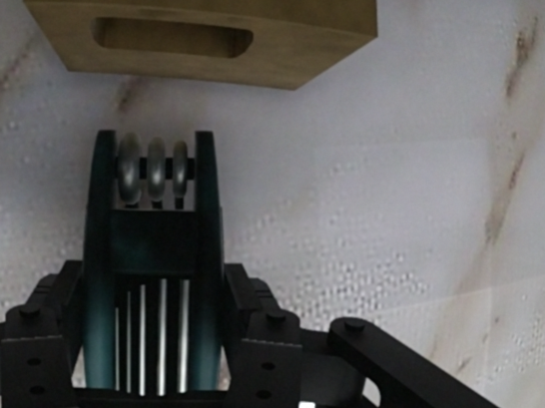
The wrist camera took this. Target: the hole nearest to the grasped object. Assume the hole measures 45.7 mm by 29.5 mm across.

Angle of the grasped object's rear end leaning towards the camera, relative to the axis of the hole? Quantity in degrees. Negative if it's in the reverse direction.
0
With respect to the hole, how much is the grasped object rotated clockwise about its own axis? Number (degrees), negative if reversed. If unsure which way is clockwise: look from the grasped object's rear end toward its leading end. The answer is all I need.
-3
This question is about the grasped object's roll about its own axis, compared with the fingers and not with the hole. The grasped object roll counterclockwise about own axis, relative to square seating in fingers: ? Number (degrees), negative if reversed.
2
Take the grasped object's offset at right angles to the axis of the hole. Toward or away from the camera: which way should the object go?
Toward the camera
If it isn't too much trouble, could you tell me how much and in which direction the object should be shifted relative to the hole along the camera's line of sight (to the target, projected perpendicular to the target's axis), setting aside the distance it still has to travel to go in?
9.3 mm toward the camera
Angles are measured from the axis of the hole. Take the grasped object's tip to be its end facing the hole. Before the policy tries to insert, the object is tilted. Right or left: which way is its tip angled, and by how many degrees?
Left, 3 degrees
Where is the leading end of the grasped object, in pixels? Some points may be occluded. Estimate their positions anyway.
(155, 130)
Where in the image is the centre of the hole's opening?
(170, 38)
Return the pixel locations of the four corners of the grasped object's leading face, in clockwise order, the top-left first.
(95, 127), (214, 129), (211, 133), (101, 131)
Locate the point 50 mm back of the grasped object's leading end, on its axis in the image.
(152, 296)
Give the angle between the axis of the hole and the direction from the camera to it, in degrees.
72°
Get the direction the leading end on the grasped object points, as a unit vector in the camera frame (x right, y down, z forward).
[0.02, -1.00, -0.03]
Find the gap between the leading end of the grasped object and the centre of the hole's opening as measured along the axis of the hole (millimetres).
25.9 mm
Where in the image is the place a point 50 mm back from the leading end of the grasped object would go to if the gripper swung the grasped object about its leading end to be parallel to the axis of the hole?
(143, 296)
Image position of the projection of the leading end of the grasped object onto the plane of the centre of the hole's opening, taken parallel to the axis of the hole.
(161, 47)
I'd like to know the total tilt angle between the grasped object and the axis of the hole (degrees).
3°
